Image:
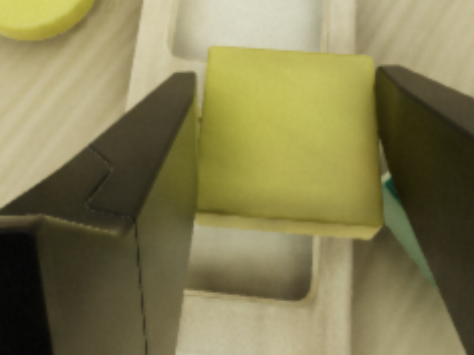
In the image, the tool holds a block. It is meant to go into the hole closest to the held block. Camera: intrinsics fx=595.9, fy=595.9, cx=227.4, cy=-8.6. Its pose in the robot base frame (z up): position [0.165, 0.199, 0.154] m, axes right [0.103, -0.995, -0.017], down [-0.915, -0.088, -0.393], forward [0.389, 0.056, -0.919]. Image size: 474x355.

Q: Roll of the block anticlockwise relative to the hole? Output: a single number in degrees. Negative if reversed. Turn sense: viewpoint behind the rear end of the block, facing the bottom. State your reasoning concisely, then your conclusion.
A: Across its bottom, its midline runs from (202, 141) to (367, 153)
Matched to the hole, that would run from (202, 139) to (367, 156)
So it's rolled about 2° anticlockwise
Answer: 2

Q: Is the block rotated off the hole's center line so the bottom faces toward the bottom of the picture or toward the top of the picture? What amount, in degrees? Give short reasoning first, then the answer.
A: Bottom at (284, 147)
10 mm back along its center line: (289, 128)
If it were straight, that would be at (288, 138)
The difference has a component of 10.9 px toward the top of the picture
At about 5.71 px/mm, that's 10.9 / 5.71 = 1.9 mm
Its rear end leans asin(1.9 / 10) = 11° that way, so its bottom points toward the bottom of the picture
Answer: down, 11°

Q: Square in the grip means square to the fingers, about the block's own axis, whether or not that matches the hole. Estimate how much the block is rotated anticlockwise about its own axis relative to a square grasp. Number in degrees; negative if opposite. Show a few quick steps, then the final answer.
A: Across its bottom, its midline runs from (202, 141) to (367, 153)
Square in the fingers, that would run from (201, 150) to (366, 144)
So it's rolled about 6° clockwise
Answer: -6

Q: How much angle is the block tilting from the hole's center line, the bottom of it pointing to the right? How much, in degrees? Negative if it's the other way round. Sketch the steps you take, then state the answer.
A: Bottom at (284, 147)
10 mm back along its center line: (289, 128)
If it were straight, that would be at (288, 138)
The difference has a component of 1.2 px to the right
At about 5.64 px/mm, that's 1.2 / 5.64 = 0.2 mm
Its rear end leans asin(0.2 / 10) = 1° that way, so its bottom points to the left
Answer: -1

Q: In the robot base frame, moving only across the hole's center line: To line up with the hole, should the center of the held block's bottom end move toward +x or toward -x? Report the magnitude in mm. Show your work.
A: Move to the right ≈ -10.3 mm, along [0.10, -0.99, 0.00]
Move toward the bottom of the picture ≈ 7.9 mm, along [-0.99, -0.10, 0.00]
x: -10.3 × 0.1 + 7.9 × -0.99 = -8.9 mm
Answer: -x, 8.9 mm

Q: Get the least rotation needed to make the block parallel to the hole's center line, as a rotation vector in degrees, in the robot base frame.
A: [0, -11, 0]

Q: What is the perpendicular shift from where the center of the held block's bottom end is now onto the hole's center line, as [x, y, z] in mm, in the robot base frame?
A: [-8.9, 9.5, 0.0]

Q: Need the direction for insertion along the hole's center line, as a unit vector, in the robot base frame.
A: [0.00, 0.00, -1.00]

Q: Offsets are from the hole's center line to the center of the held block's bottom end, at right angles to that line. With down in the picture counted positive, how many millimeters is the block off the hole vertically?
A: -7.9 mm
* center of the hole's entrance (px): (231, 199)
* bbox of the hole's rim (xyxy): [128, 102, 325, 310]
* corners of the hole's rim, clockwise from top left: (156, 102), (325, 119), (317, 310), (128, 287)
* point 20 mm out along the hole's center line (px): (230, 191)
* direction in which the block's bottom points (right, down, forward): [-0.01, 0.56, 0.83]
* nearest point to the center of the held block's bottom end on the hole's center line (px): (230, 190)
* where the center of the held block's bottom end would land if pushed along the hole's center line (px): (277, 162)
